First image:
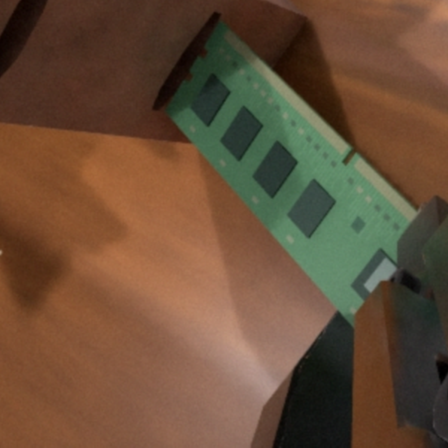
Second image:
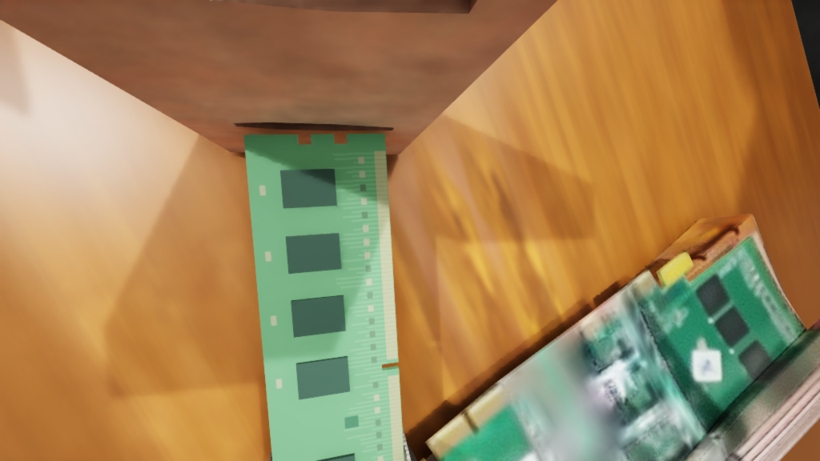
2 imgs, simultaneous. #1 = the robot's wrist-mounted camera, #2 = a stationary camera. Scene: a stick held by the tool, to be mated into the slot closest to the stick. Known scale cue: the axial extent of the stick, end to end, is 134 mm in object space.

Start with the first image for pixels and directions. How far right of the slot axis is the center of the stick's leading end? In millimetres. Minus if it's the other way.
0.7
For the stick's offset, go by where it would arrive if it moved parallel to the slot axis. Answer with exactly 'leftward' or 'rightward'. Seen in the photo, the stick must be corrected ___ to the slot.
leftward
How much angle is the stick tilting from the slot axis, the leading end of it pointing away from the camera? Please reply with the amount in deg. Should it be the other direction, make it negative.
0
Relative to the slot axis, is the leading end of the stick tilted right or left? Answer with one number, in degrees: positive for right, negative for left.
-1
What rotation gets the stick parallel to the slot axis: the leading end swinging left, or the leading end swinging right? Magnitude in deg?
1° right
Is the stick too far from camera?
Yes
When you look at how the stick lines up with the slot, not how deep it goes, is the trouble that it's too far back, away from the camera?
Yes
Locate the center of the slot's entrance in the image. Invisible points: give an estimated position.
(186, 62)
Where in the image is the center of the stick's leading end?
(192, 66)
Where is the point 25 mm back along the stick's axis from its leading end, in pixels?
(245, 123)
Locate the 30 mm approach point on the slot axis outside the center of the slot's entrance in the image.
(247, 134)
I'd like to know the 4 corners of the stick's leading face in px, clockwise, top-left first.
(219, 20), (223, 21), (167, 110), (163, 110)
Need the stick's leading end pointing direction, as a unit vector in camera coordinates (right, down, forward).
[-0.64, -0.63, 0.44]
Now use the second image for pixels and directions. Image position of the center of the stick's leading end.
(317, 133)
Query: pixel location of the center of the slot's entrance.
(317, 127)
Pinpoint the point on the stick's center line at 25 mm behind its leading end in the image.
(324, 246)
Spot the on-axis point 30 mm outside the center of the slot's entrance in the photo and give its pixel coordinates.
(322, 265)
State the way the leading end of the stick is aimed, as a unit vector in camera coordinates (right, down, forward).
[-0.04, -1.00, -0.06]
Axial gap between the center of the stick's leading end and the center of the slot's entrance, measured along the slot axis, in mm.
1.0 mm
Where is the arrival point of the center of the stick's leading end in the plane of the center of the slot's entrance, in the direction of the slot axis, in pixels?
(317, 129)
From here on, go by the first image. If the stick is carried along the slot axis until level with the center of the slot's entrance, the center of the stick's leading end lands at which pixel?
(191, 64)
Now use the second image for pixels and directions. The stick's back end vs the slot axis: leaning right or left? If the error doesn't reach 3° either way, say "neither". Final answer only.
neither
